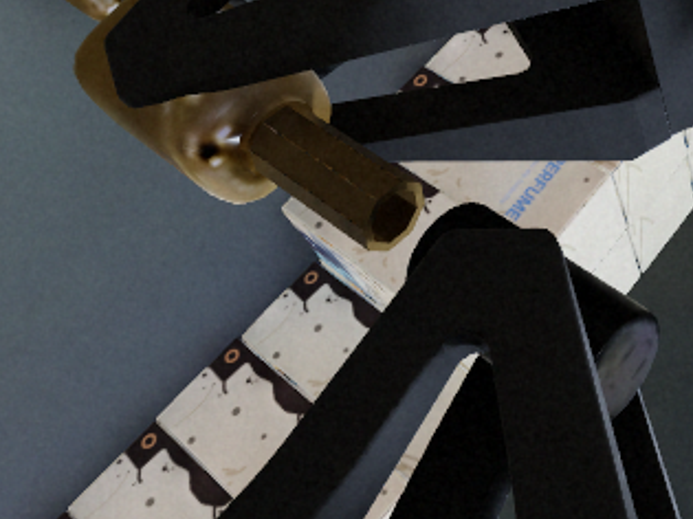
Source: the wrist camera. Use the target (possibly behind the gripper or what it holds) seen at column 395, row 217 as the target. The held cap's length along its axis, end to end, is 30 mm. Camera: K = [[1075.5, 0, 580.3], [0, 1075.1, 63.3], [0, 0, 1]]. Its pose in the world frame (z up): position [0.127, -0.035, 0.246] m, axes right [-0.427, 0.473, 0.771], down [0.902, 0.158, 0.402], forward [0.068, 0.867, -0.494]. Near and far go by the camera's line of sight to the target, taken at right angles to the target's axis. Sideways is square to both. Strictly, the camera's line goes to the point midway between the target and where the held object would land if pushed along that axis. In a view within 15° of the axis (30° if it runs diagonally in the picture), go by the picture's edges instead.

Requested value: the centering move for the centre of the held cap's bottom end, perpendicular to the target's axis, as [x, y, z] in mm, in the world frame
[2.1, 6.4, 0.0]
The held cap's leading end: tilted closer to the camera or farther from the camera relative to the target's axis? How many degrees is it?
Farther, 3 degrees
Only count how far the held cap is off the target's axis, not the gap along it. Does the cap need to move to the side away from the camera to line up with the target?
Yes
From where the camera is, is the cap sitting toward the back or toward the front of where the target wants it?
front
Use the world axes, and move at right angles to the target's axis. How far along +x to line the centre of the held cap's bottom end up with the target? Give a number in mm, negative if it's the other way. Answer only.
2.1
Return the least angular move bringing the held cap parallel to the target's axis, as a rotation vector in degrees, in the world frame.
[-3, 1, 0]
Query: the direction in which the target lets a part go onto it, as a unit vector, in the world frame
[0.00, 0.00, -1.00]
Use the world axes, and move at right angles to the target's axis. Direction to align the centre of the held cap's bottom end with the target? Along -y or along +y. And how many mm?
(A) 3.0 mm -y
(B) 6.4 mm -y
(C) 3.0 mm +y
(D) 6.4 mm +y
D
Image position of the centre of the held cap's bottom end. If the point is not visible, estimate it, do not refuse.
[447, 253]
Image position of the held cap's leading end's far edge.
[474, 271]
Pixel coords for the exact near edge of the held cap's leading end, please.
[418, 233]
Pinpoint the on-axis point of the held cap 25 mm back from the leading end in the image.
[592, 353]
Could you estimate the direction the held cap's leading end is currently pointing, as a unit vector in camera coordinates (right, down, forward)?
[-0.75, -0.38, 0.54]
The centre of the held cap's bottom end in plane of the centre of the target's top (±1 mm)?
No
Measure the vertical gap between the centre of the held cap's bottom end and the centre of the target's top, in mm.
14.6 mm
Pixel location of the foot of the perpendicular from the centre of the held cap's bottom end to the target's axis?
[468, 267]
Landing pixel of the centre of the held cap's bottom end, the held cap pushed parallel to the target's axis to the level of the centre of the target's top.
[372, 201]
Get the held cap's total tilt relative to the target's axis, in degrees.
3 degrees
